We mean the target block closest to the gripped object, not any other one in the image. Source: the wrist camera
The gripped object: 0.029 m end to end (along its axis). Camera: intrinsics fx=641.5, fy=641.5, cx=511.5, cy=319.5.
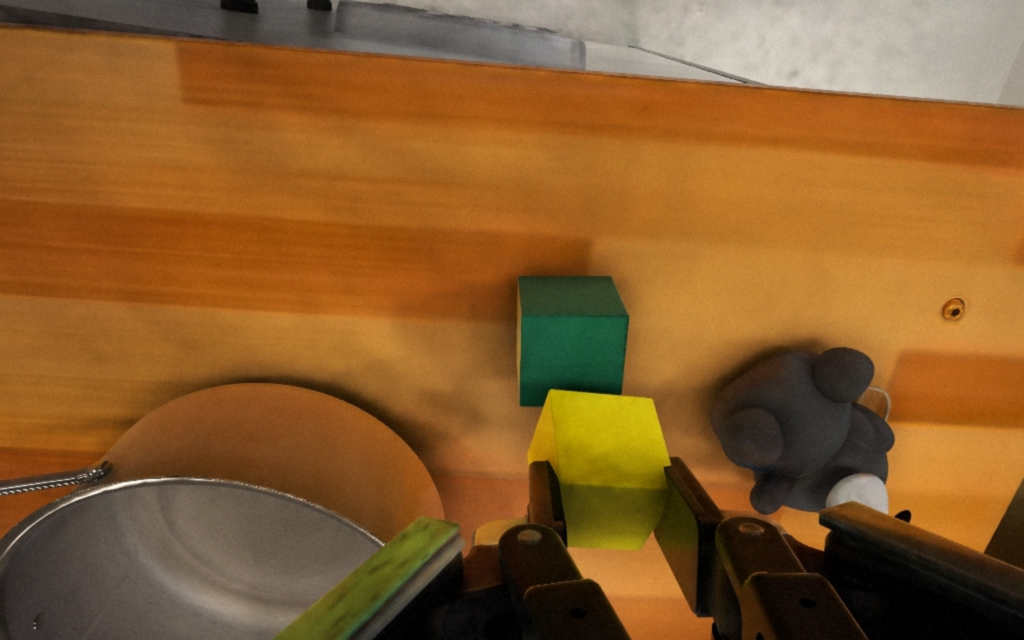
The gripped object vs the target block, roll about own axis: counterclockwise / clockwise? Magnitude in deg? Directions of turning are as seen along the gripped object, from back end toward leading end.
10° clockwise
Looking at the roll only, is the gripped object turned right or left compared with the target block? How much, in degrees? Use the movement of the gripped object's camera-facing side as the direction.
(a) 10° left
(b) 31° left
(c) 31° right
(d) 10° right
d
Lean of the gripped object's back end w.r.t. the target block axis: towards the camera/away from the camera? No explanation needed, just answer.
away
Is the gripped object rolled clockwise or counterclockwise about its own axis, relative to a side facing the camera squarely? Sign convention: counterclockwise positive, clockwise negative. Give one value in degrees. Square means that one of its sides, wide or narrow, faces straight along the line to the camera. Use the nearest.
-22
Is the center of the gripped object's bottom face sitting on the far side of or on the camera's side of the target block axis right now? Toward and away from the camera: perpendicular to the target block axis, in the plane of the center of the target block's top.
far side
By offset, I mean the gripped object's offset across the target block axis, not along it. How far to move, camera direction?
17.6 mm toward the camera.
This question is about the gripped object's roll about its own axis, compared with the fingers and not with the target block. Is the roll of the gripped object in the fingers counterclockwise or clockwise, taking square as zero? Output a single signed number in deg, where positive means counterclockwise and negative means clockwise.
-10
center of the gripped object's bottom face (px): [587, 426]
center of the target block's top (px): [572, 363]
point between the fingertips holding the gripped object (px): [603, 488]
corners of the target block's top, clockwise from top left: [520, 315], [630, 315], [621, 407], [518, 408]
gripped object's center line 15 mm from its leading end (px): [595, 471]
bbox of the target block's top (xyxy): [518, 315, 630, 408]
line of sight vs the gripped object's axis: 52°
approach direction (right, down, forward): [-0.03, -0.44, 0.90]
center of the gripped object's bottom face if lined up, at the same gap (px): [575, 374]
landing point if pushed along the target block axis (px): [584, 414]
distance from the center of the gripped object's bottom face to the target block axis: 17.6 mm
